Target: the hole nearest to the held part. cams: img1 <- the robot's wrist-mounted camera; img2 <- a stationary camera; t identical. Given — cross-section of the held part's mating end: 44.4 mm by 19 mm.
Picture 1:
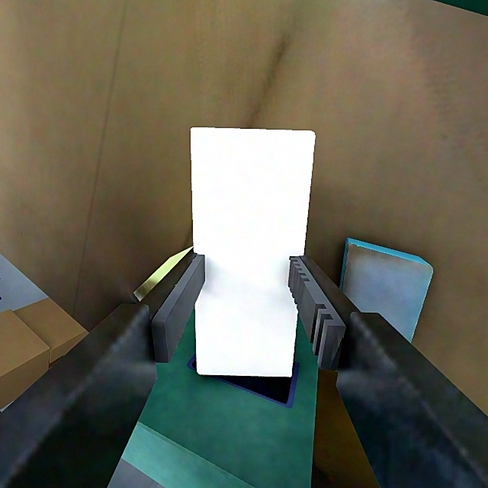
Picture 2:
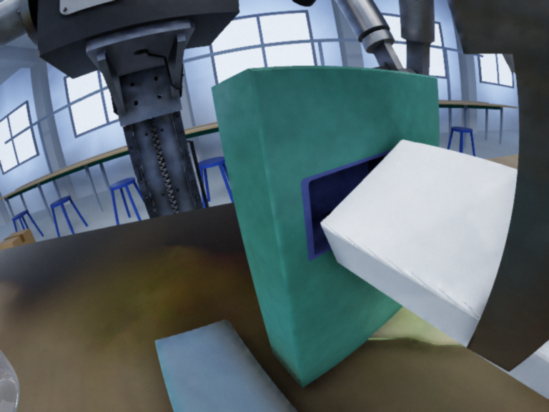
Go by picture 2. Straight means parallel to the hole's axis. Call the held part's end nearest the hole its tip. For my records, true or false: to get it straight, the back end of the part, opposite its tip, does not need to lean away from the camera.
True
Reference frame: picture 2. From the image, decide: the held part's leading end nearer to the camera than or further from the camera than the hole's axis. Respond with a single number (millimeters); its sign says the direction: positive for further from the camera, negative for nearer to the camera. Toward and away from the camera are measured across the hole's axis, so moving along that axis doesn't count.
-0.6
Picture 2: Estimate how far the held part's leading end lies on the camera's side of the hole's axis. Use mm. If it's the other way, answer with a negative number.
+0.6
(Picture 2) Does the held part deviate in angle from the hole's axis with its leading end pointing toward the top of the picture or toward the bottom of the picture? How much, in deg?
up, 2.5°
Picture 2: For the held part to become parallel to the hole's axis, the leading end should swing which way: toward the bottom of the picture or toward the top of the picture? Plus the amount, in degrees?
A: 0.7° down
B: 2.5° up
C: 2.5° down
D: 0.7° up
C
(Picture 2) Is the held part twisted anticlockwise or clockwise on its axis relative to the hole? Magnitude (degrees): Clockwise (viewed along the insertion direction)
anticlockwise, 22.3°
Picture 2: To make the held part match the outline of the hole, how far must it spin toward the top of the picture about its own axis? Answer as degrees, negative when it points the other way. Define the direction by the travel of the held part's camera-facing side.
+22.3
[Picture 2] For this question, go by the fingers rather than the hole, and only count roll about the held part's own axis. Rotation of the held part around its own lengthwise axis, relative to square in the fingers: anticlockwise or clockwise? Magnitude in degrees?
anticlockwise, 1.5°
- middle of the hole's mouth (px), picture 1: (243, 364)
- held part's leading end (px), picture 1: (244, 362)
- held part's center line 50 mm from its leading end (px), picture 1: (246, 267)
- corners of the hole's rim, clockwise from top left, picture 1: (213, 336), (295, 362), (286, 404), (189, 366)
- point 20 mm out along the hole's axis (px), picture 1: (244, 331)
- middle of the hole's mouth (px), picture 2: (367, 195)
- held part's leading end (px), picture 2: (371, 196)
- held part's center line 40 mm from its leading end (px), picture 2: (488, 244)
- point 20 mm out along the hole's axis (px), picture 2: (419, 212)
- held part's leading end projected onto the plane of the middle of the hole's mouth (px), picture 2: (366, 194)
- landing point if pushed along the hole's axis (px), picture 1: (244, 365)
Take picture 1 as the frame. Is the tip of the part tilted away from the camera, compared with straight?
No
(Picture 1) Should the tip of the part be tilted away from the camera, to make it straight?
Yes
